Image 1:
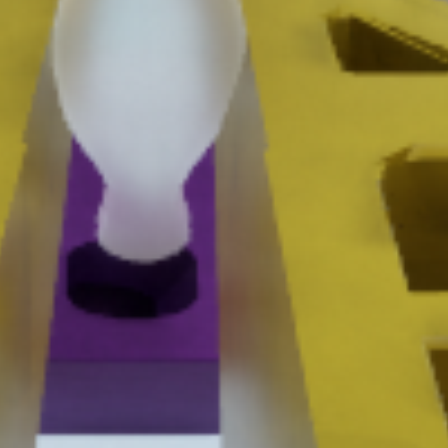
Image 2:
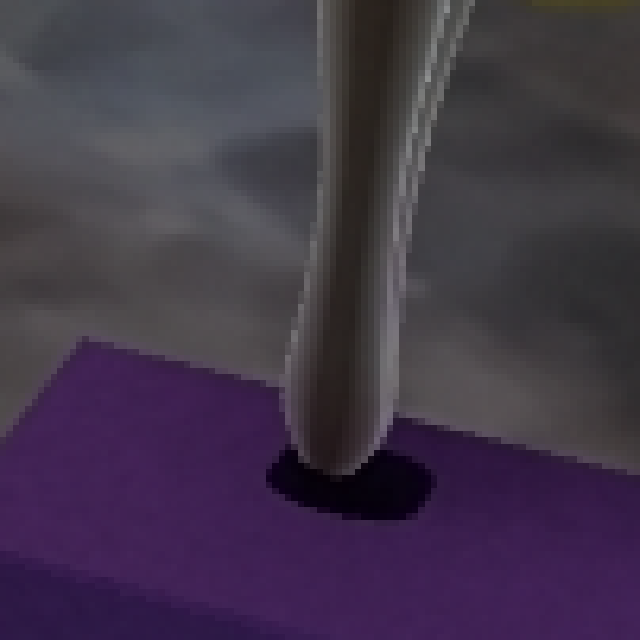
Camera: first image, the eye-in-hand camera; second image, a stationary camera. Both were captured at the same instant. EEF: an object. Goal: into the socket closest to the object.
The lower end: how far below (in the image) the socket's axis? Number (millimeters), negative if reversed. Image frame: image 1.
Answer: -1.7
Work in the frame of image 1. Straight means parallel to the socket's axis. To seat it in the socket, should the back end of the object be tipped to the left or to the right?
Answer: right
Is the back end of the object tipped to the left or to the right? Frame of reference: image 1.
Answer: left
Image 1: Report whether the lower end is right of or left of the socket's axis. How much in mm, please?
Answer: 0.3 mm right
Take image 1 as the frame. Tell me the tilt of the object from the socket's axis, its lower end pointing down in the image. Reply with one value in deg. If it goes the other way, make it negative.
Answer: -1
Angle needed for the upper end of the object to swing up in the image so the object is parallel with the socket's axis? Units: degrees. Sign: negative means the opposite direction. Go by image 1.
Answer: 1
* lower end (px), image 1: [143, 246]
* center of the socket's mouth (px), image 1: [132, 278]
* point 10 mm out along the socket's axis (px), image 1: [160, 244]
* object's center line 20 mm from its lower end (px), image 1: [144, 169]
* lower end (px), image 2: [329, 459]
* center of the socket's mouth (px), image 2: [351, 479]
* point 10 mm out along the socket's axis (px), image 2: [339, 340]
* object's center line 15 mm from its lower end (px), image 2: [358, 257]
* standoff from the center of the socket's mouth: 2.8 mm
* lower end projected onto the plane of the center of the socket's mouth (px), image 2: [332, 496]
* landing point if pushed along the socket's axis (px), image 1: [136, 255]
